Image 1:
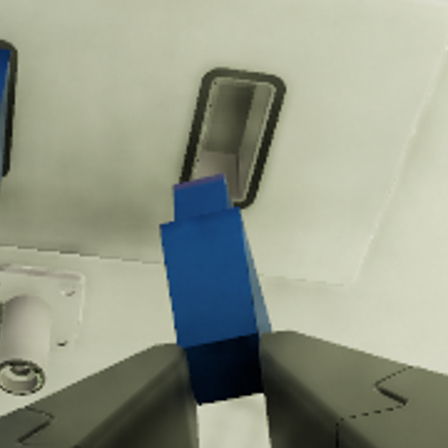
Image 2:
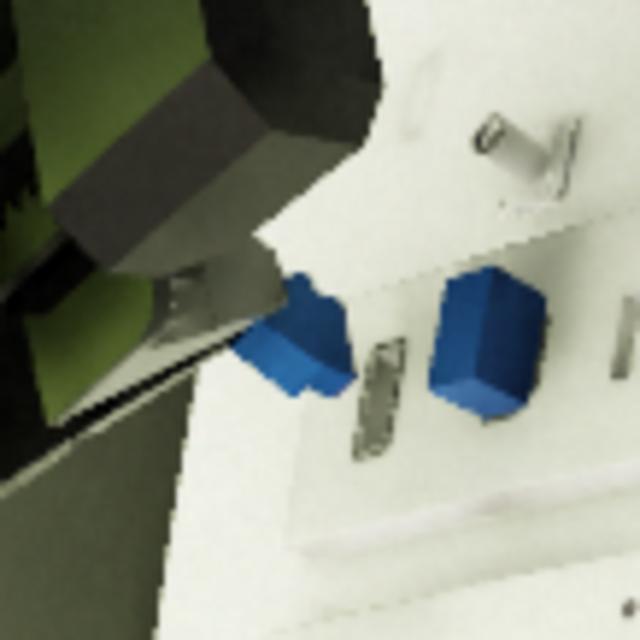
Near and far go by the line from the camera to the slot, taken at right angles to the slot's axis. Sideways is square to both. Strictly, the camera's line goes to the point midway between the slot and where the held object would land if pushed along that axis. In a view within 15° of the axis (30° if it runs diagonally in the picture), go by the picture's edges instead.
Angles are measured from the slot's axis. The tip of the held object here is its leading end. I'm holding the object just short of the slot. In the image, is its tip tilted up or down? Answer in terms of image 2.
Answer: Up
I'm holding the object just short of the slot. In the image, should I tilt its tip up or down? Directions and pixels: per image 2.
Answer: Down
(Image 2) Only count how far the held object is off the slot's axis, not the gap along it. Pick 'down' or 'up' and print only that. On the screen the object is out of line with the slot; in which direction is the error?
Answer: up
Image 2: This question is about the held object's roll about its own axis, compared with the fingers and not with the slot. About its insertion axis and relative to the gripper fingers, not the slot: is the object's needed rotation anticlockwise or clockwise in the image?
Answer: clockwise
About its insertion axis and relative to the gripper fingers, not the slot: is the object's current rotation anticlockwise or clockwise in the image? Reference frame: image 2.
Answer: anticlockwise
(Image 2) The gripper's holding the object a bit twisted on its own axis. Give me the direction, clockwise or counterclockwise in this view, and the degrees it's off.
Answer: Counterclockwise, 6.7°
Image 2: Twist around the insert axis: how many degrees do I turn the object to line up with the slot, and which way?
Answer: 23.8°, clockwise
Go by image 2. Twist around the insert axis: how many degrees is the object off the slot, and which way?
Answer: 23.8°, counterclockwise
